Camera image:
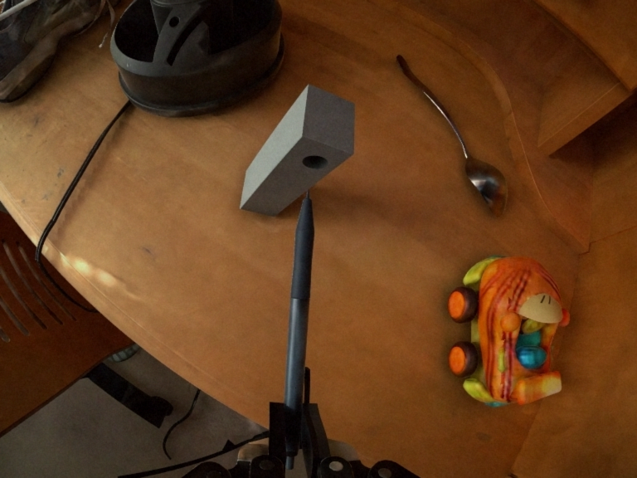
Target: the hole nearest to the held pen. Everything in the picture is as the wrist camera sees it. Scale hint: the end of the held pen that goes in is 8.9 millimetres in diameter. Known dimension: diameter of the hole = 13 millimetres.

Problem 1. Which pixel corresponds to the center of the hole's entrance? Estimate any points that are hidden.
(315, 162)

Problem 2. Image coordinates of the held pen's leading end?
(308, 189)

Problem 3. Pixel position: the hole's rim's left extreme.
(302, 161)

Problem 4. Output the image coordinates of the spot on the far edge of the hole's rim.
(314, 168)

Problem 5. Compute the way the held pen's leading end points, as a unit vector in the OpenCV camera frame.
[0.07, -0.99, 0.09]

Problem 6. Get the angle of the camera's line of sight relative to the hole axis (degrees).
60

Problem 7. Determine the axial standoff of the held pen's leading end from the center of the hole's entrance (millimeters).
16.5

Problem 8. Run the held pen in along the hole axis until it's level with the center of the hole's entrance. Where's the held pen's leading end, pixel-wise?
(311, 159)

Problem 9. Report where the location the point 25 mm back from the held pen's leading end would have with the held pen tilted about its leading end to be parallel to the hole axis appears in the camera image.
(303, 240)

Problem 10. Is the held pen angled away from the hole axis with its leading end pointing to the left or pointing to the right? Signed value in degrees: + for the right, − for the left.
-1

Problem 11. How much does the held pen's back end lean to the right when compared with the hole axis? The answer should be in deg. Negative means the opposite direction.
1

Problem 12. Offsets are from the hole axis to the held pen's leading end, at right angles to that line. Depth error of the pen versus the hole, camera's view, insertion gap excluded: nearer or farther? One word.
nearer

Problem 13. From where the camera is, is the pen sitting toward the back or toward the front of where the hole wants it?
front

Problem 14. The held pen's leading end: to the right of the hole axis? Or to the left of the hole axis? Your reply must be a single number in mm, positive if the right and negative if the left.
-2.1

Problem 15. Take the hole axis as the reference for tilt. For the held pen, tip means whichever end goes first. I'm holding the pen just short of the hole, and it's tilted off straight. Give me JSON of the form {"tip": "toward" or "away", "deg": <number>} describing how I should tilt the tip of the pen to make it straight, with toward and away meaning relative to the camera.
{"tip": "away", "deg": 11}

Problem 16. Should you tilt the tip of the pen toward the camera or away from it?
away
